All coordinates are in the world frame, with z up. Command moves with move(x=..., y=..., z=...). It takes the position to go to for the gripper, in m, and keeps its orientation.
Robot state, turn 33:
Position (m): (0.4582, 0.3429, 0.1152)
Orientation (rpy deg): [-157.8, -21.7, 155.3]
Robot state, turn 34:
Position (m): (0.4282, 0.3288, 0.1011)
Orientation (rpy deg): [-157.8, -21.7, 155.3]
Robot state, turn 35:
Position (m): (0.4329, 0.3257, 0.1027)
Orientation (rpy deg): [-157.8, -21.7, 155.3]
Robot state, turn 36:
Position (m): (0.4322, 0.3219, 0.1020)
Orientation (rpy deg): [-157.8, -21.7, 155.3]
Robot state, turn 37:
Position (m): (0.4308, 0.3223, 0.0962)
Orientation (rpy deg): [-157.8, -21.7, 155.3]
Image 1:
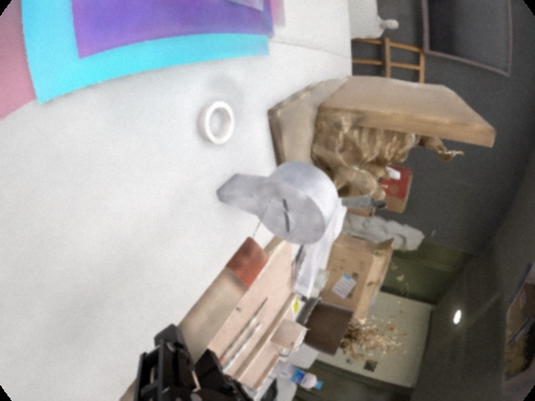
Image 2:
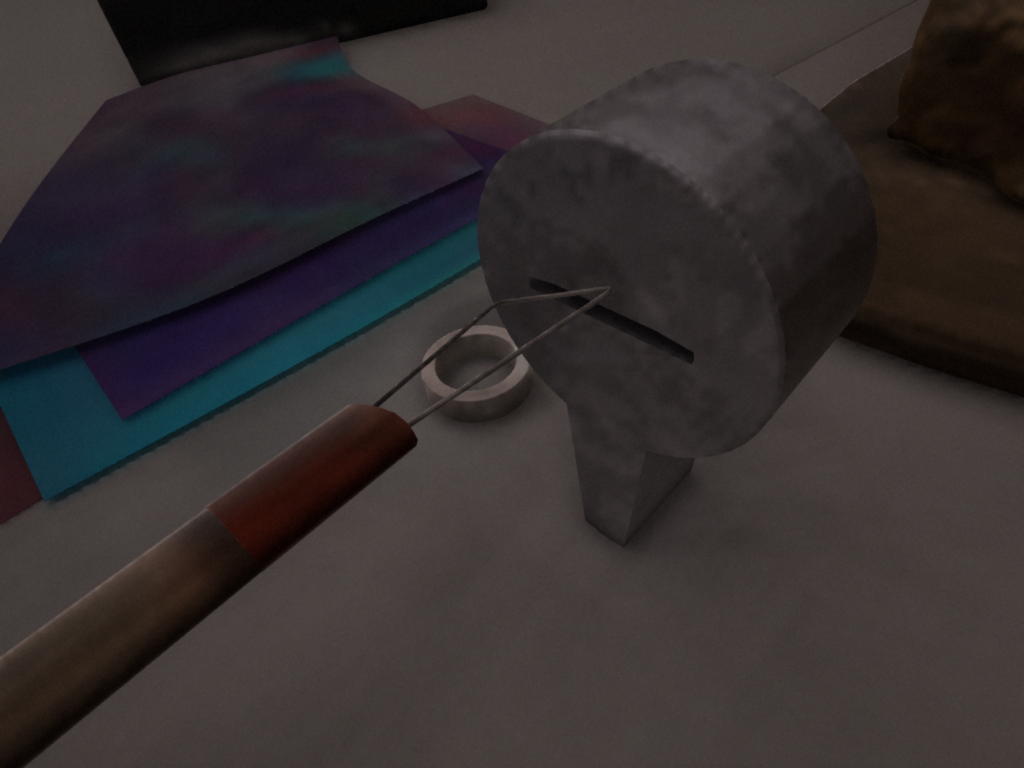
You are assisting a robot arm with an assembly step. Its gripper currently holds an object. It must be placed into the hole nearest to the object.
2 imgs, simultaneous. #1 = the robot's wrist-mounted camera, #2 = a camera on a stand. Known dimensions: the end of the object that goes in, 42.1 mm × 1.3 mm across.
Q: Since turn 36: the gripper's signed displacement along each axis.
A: (-0.0014, 0.0004, -0.0058)
